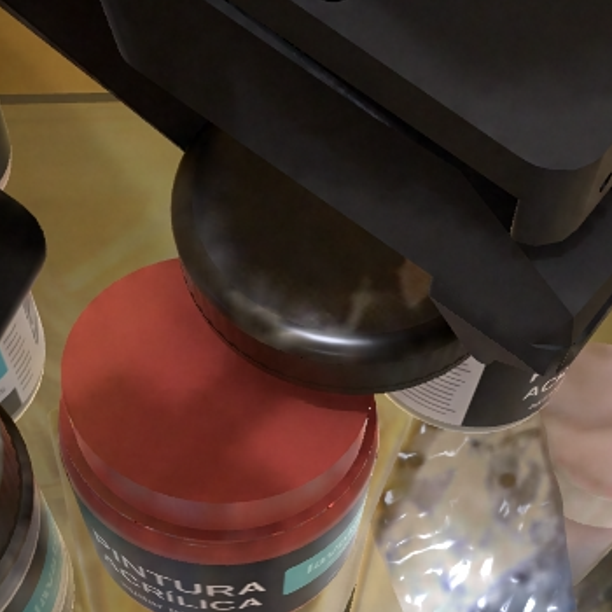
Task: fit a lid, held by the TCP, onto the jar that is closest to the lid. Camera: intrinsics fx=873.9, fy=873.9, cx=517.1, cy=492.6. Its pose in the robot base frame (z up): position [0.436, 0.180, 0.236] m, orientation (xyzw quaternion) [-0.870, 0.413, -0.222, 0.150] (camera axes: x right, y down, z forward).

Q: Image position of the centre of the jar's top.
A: (224, 370)
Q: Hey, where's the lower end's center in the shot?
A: (353, 246)
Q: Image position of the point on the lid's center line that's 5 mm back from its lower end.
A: (353, 232)
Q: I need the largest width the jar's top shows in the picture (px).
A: 315 px
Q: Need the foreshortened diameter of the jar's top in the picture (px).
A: 249 px
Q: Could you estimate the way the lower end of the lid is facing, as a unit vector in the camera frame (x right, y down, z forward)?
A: [-0.18, 0.34, 0.92]
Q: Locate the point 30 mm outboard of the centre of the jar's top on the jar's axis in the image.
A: (220, 274)
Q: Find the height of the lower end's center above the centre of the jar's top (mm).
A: 15.6 mm
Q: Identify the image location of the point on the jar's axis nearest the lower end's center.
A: (222, 324)
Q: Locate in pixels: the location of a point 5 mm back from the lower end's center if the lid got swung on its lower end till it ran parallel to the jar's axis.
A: (356, 230)
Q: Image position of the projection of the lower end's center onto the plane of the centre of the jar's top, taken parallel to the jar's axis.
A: (346, 294)
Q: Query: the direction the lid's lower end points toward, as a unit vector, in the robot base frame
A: [0.15, 0.00, -0.99]
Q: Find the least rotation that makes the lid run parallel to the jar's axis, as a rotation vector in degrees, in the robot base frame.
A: [0, 9, 0]
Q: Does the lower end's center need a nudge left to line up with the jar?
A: yes
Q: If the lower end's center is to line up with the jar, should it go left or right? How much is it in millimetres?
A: left, 24.3 mm
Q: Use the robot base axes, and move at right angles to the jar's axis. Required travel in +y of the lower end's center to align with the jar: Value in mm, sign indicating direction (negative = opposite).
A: 3.9
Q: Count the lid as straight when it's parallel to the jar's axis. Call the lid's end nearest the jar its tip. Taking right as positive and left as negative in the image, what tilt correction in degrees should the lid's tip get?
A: -5°
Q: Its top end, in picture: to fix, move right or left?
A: right
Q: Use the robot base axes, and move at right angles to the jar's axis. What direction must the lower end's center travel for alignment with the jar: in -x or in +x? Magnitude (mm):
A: -x, 33.6 mm
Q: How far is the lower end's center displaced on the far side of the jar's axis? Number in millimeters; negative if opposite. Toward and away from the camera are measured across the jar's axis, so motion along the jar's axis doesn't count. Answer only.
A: 23.5
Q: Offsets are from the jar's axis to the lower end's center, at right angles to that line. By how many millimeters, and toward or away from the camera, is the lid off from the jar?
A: 23.5 mm away from the camera.
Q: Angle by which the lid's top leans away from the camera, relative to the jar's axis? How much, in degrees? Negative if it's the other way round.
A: -7
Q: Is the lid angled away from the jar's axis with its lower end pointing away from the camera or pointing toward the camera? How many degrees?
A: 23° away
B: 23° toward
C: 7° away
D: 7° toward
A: C
